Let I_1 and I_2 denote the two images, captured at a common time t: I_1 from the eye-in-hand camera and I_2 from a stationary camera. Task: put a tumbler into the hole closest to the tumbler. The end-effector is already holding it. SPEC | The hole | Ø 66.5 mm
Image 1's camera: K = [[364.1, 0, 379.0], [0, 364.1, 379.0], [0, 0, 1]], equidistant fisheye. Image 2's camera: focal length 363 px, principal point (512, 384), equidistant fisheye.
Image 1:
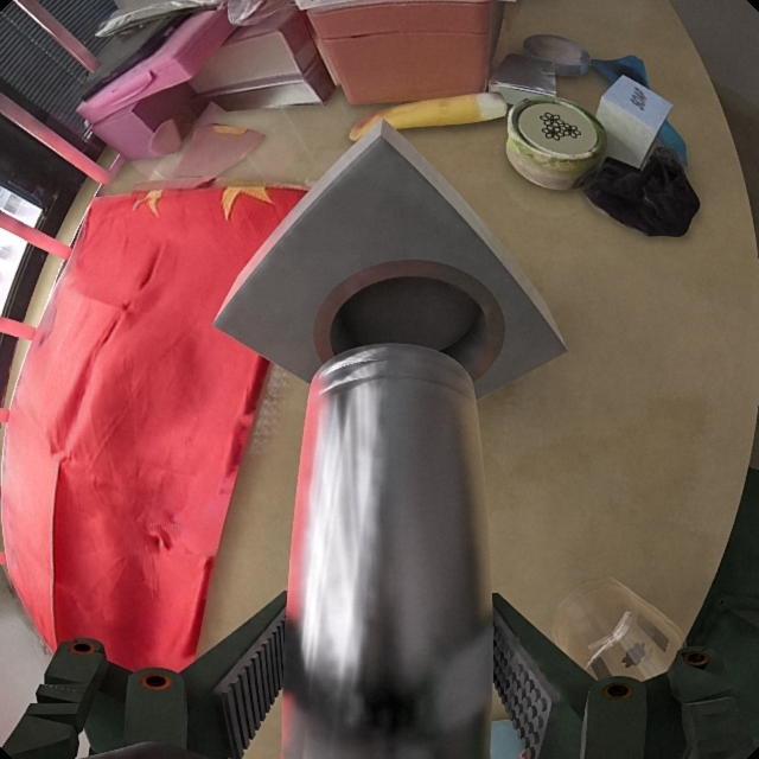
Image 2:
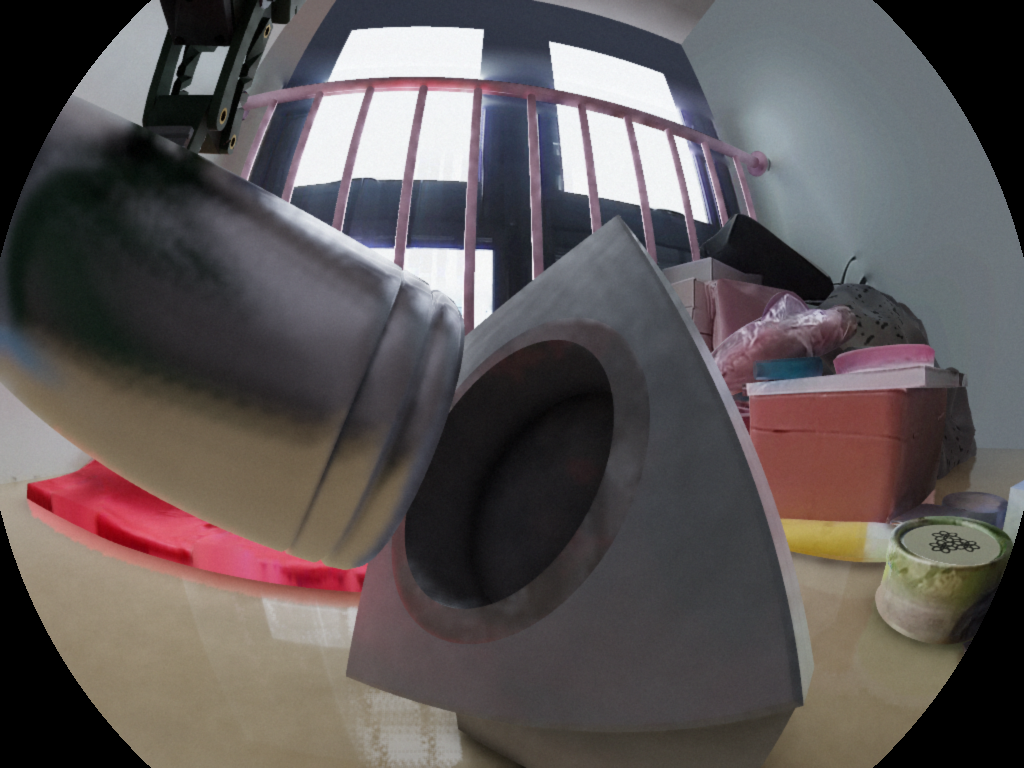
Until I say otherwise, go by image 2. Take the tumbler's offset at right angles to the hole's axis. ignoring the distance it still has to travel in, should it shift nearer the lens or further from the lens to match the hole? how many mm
nearer the lens, 8.0 mm
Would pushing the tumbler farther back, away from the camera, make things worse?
Yes
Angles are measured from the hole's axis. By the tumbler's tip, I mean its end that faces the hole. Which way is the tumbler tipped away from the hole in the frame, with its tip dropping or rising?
rising
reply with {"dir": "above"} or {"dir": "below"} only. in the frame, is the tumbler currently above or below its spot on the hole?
{"dir": "below"}
